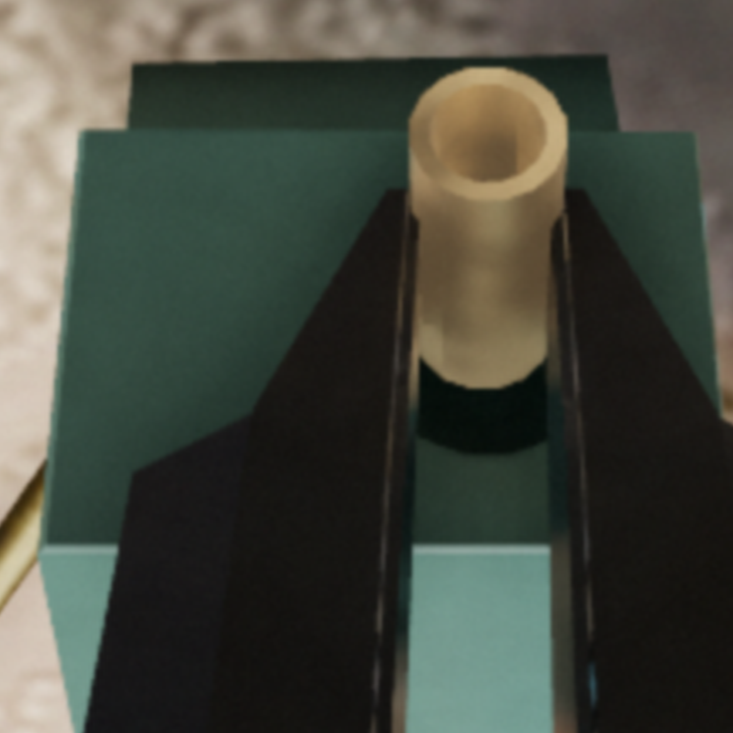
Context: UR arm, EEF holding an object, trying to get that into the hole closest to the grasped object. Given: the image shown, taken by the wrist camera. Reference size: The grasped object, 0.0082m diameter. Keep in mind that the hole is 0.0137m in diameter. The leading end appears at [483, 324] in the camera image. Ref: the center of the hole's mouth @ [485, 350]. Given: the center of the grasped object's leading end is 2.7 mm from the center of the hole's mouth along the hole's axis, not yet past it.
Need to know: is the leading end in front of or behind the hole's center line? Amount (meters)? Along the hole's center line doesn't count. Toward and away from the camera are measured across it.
0.0001 m behind
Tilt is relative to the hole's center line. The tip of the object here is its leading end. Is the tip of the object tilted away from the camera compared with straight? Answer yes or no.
yes
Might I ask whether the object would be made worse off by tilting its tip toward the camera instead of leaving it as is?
No
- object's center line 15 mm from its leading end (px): [486, 189]
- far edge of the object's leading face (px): [487, 262]
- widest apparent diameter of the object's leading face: 143 px
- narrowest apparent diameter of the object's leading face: 125 px
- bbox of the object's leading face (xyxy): [412, 263, 553, 388]
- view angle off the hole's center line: 30.7 degrees
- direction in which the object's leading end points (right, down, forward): [0.00, 0.63, 0.78]
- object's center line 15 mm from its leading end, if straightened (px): [492, 179]
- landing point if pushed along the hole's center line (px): [481, 348]
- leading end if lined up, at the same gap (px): [486, 326]
